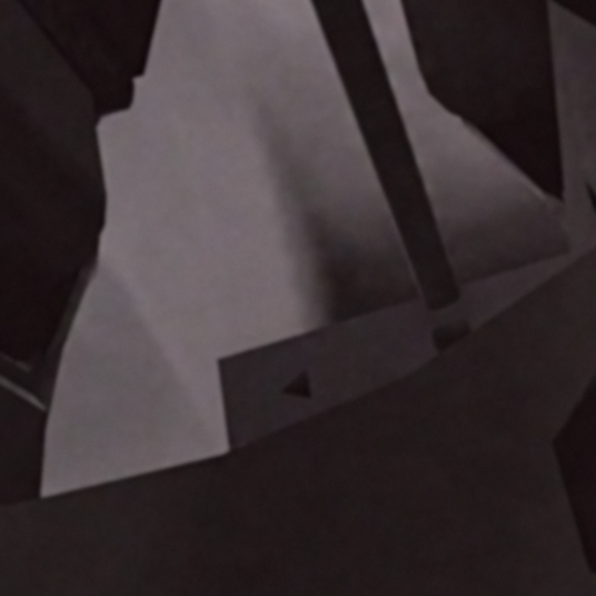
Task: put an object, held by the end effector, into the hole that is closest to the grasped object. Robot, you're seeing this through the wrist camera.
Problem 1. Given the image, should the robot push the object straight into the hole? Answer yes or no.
No. Turn the object 6.5° clockwise, as seen from its tail end. Then slide it straight in.
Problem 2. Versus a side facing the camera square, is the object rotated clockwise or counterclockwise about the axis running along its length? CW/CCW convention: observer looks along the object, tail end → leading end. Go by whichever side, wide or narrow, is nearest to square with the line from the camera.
Counterclockwise
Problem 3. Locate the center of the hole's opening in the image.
(453, 339)
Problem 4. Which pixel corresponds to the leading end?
(441, 296)
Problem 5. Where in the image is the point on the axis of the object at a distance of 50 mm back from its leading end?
(364, 80)
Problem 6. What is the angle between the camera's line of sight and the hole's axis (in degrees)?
29.5°
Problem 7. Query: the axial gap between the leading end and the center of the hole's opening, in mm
13.3 mm
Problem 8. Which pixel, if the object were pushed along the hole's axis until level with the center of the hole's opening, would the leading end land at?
(456, 339)
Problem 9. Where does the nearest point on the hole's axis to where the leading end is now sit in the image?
(438, 296)
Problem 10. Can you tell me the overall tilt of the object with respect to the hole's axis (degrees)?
0.6°
